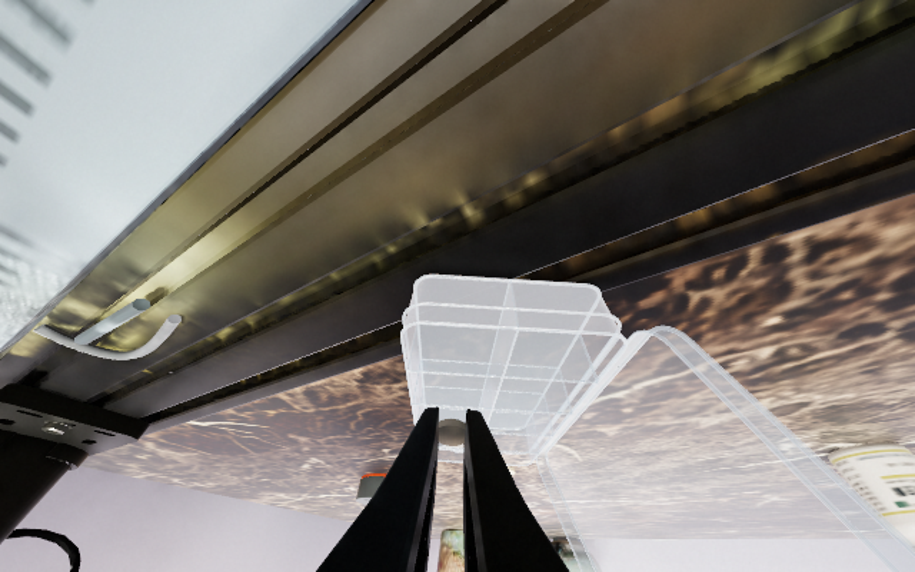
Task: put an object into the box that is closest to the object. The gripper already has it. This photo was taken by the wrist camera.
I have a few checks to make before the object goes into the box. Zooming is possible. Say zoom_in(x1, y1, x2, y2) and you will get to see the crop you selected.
zoom_in(400, 340, 570, 510)
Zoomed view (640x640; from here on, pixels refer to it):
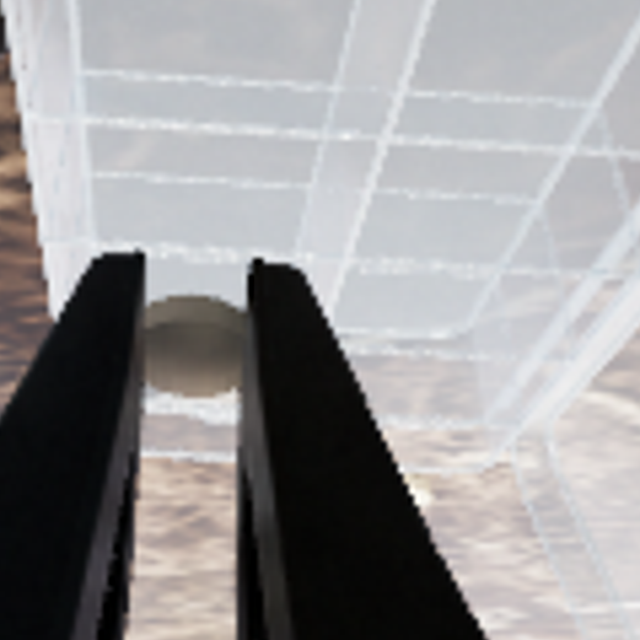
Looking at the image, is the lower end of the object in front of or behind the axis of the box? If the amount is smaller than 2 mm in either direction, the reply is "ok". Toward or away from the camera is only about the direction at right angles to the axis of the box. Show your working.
Leading end at [195, 322], box at [191, 297]
Gap along the axis ≈ 8.5 mm
Pushed straight in, it lands at [200, 231]
Its miss has a component of 66.4 px toward the viewer
Scale that way ≈ 4.0 px/mm
Offset = 66.4 / 4.0 = 16.6 mm
Answer: in front
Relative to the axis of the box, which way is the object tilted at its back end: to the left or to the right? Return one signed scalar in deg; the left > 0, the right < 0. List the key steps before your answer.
Leading end at [195, 322]
10 mm back along its center line: [187, 433]
If it were straight, that would be at [188, 444]
The difference has a component of 1.8 px to the left
At about 11.71 px/mm, that's 1.8 / 11.71 = 0.2 mm
Its back end leans asin(0.2 / 10) = 1° that way, so its leading end points to the right
Answer: 1
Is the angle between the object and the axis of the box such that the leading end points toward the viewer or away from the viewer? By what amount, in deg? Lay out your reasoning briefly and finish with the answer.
If it were straight, the object would be seen about 70° from end-on
It's seen about 58° from end-on
Its back end leans 70 - 58 = 12° toward the viewer, so its leading end points away from the viewer
Answer: 12° away
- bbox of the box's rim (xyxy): [49, 241, 341, 345]
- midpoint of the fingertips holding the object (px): [194, 307]
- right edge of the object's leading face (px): [259, 326]
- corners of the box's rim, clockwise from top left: [49, 241], [341, 260], [315, 345], [61, 330]
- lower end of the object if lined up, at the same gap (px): [186, 382]
